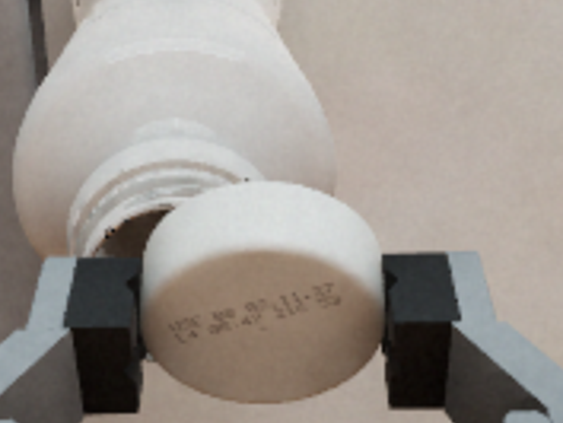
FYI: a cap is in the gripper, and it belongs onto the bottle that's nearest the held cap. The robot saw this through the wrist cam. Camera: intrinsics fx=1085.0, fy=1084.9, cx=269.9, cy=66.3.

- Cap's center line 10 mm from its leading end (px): [262, 316]
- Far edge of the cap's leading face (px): [267, 347]
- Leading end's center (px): [262, 268]
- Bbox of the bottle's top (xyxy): [79, 201, 272, 366]
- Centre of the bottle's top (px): [176, 286]

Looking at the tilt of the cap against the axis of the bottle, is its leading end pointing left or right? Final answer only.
Right
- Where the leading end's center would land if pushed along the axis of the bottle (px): [258, 237]

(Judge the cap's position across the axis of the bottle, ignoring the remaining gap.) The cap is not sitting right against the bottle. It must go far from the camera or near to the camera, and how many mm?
Far from the camera, by 8.4 mm.
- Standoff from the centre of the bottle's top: 9.9 mm
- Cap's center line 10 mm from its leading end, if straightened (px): [267, 303]

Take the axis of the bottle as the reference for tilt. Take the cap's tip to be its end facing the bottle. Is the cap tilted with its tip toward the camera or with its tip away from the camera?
It's tilted 15° with its tip toward the camera.

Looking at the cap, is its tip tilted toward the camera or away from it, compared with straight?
toward
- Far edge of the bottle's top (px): [182, 366]
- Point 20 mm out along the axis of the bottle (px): [175, 357]
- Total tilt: 15°
